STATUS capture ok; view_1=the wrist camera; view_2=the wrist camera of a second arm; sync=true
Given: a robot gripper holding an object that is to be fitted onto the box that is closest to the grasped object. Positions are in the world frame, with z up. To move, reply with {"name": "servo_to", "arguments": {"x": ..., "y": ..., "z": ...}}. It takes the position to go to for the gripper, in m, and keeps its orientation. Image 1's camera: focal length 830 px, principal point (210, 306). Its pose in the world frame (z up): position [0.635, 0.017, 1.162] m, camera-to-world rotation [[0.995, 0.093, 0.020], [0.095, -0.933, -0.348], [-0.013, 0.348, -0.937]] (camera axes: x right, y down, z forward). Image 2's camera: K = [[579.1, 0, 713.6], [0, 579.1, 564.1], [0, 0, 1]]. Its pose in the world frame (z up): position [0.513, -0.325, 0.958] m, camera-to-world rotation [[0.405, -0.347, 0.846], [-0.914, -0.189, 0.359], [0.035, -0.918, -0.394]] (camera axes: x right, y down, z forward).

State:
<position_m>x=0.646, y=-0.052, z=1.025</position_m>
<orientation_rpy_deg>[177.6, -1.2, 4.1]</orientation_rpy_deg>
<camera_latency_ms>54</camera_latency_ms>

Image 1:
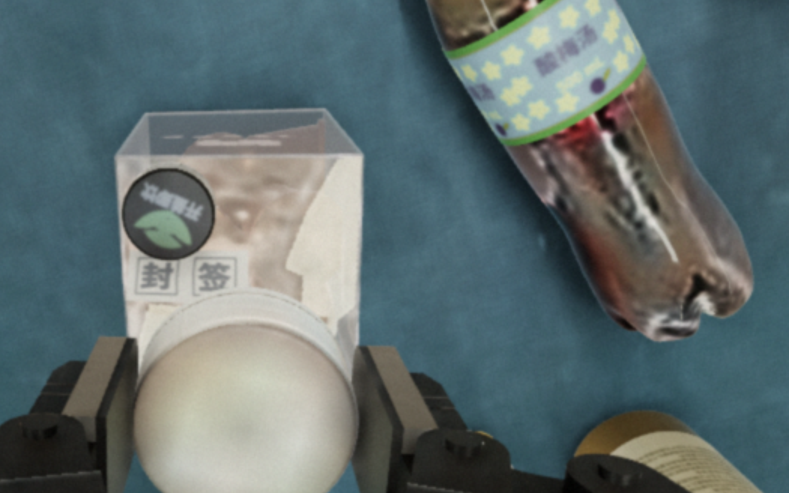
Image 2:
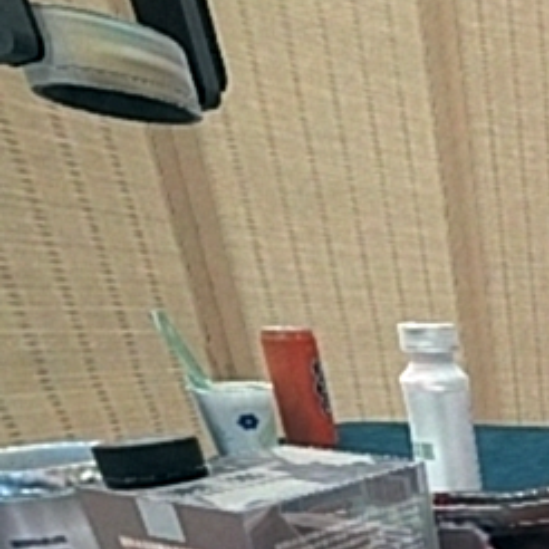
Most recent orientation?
[177.6, -1.2, 4.1]

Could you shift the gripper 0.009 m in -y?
{"name": "servo_to", "arguments": {"x": 0.646, "y": -0.061, "z": 1.025}}
